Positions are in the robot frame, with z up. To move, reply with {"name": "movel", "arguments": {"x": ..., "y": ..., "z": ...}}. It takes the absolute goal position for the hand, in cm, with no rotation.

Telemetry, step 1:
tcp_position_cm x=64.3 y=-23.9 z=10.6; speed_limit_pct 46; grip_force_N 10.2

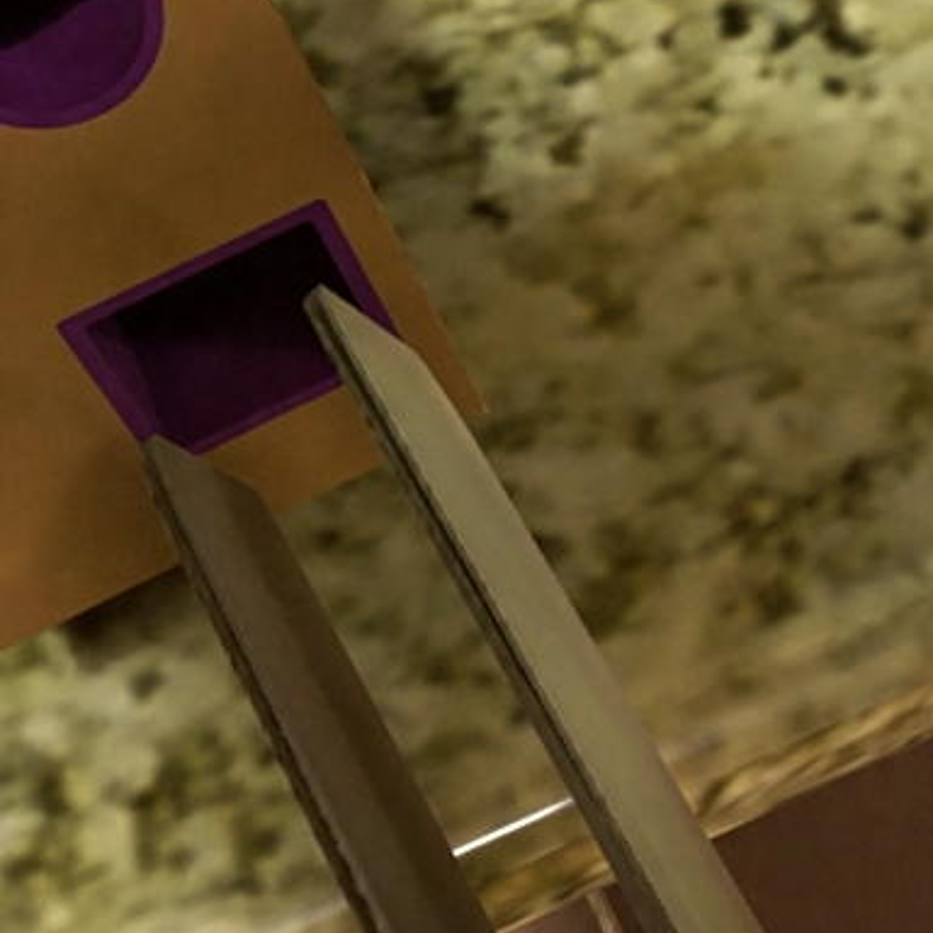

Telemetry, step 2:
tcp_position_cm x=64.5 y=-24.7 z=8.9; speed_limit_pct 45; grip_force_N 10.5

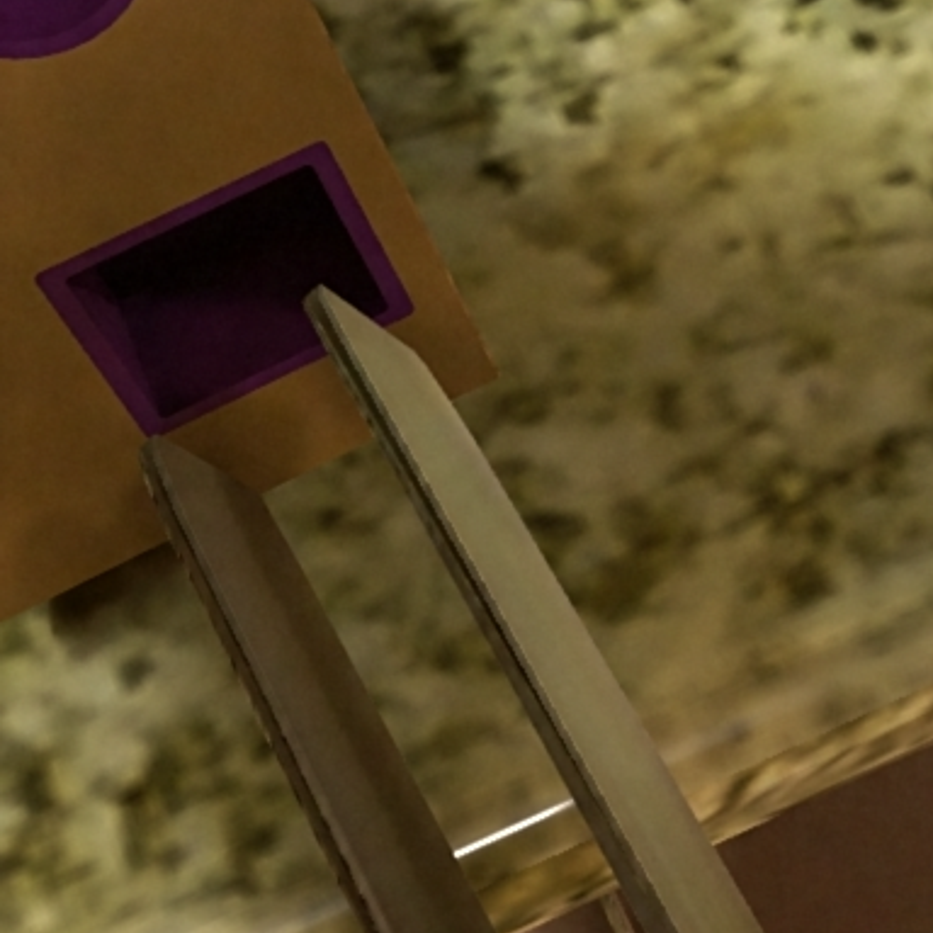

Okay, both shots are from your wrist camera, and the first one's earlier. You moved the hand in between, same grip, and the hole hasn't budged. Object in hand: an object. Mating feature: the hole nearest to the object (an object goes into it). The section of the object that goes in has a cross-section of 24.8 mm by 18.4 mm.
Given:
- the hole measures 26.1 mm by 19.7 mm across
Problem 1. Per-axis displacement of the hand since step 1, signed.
x=0.2 y=-0.8 z=-1.7
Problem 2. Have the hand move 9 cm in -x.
{"name": "movel", "arguments": {"x": 55.5, "y": -24.7, "z": 8.9}}
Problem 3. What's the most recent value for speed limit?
45%
